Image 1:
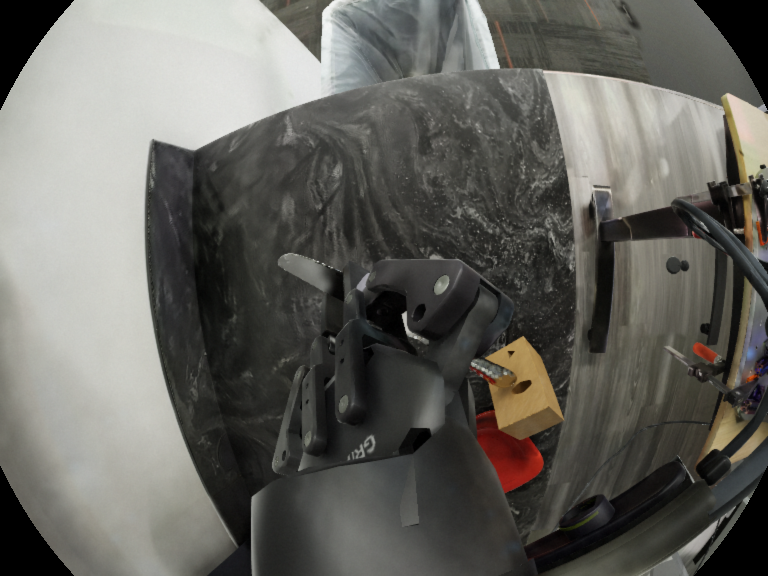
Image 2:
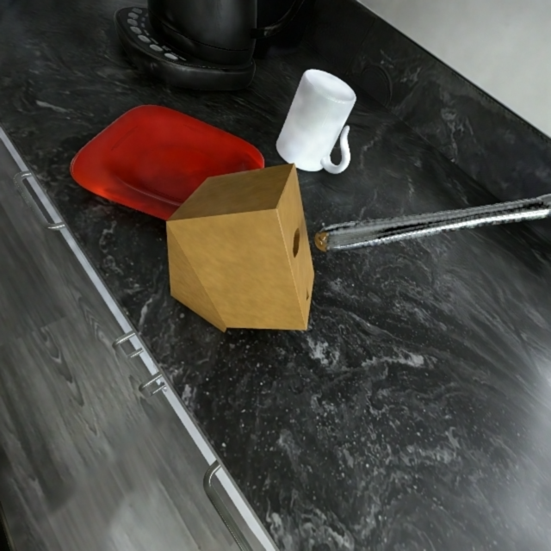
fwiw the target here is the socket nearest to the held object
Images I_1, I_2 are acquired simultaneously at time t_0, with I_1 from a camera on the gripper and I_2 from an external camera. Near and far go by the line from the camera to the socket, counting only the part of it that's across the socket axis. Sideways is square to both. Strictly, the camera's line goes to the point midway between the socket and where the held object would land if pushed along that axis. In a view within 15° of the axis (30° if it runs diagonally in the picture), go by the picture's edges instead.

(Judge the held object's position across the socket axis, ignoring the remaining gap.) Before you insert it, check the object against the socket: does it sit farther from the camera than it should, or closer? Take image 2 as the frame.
Farther
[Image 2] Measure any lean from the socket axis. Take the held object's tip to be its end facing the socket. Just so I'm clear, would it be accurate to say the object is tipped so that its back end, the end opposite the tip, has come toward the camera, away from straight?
No
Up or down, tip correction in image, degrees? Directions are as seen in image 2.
Up 5°
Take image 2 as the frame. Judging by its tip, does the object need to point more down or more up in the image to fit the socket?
up
